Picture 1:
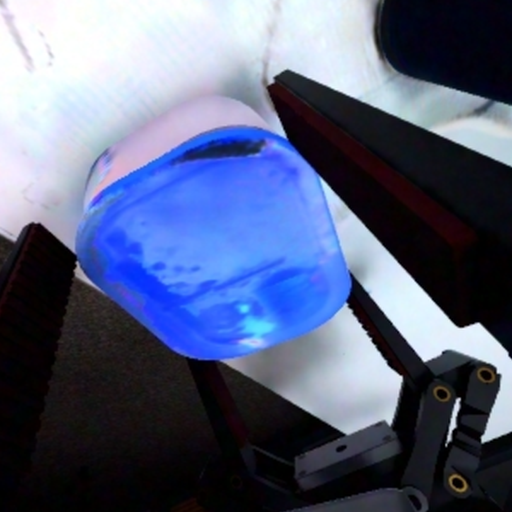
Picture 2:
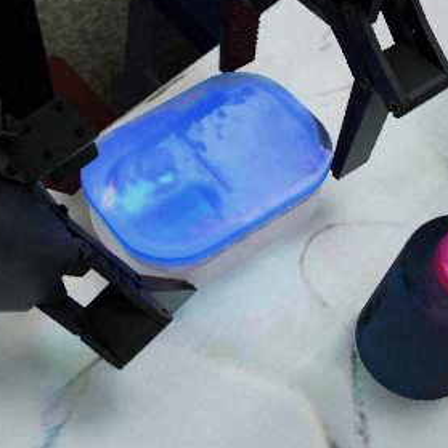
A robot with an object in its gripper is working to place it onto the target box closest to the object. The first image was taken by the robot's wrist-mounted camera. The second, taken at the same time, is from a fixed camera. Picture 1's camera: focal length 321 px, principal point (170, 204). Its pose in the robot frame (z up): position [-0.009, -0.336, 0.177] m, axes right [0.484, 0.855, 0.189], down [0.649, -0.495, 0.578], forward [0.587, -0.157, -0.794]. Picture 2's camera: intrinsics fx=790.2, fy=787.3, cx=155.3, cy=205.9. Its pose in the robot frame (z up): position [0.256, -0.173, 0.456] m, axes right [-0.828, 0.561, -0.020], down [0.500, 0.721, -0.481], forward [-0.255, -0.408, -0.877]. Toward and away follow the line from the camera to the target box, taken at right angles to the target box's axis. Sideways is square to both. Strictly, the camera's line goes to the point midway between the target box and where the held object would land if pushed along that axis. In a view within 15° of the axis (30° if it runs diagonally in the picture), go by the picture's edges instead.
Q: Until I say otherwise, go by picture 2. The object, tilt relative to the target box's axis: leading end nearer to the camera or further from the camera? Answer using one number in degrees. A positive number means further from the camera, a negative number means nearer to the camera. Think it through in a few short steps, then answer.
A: If it were straight, the object would be seen about 32° from end-on
It's seen about 37° from end-on
Its rear end leans 37 - 32 = 5° further from the camera, so its leading end points nearer to the camera
Answer: -5
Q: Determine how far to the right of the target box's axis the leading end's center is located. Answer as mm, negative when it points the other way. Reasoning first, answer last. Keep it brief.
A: Leading end at (206, 164), target box at (206, 171)
Gap along the axis ≈ 5.6 mm
Pushed straight on, it lands at (206, 170)
Its miss has a component of 0.6 px to the left
Scale that way ≈ 1.79 px/mm
Offset = 0.6 / 1.79 = 0.3 mm
Answer: -0.3
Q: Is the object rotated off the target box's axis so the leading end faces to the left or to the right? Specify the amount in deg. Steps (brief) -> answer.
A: Leading end at (206, 164)
10 mm back along its center line: (206, 153)
If it were straight, that would be at (207, 155)
The difference has a component of 0.8 px to the left
At about 1.84 px/mm, that's 0.8 / 1.84 = 0.4 mm
Its rear end leans asin(0.4 / 10) = 2° that way, so its leading end points to the right
Answer: Right, 2°
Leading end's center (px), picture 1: (226, 271)
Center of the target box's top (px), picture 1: (224, 262)
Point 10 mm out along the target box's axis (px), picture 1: (231, 278)
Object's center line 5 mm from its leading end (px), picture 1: (229, 280)
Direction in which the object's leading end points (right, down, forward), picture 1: [-0.10, -0.61, 0.79]
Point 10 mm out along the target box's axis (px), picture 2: (207, 161)
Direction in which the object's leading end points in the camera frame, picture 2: [0.06, 0.55, 0.83]
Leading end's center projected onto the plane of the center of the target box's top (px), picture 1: (222, 262)
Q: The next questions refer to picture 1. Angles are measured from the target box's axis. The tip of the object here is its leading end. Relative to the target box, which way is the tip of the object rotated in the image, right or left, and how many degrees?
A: Right, 5 degrees
